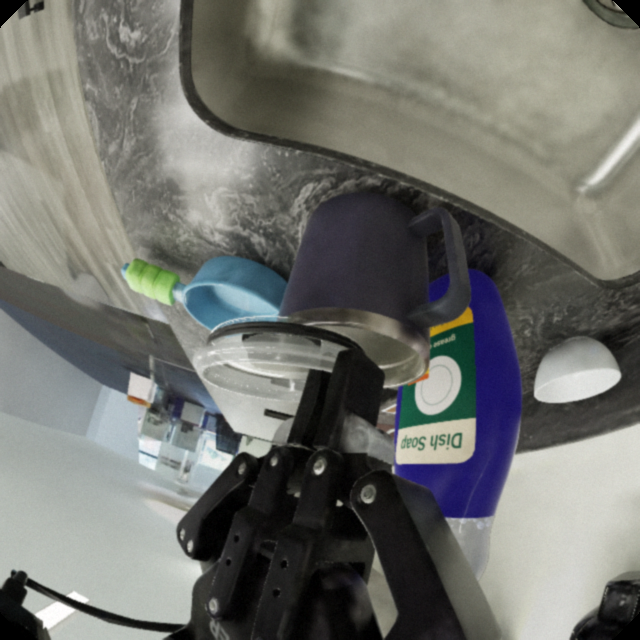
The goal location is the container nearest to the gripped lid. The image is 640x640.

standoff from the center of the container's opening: 5.9 mm
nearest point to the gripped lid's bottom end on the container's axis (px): (346, 373)
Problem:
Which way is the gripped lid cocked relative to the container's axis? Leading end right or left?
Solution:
left
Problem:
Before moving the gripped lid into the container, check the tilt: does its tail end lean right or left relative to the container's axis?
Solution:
right
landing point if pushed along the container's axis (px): (288, 339)
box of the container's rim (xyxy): [275, 326, 423, 387]
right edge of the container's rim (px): (418, 376)
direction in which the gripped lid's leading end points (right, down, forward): [0.05, -0.90, 0.43]
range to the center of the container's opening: 16.8 cm
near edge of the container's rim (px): (364, 329)
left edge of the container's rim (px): (275, 348)
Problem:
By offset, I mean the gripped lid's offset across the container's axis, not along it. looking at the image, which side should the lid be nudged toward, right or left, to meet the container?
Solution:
right
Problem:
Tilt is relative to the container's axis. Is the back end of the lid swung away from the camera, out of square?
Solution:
Yes
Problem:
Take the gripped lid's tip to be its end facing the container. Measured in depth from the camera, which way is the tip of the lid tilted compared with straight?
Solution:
Toward the camera
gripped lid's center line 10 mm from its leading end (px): (284, 369)
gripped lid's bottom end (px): (286, 349)
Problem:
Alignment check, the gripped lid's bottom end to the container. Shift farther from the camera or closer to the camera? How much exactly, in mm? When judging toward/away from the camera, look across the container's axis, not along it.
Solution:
16.3 mm farther
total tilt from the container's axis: 9 degrees
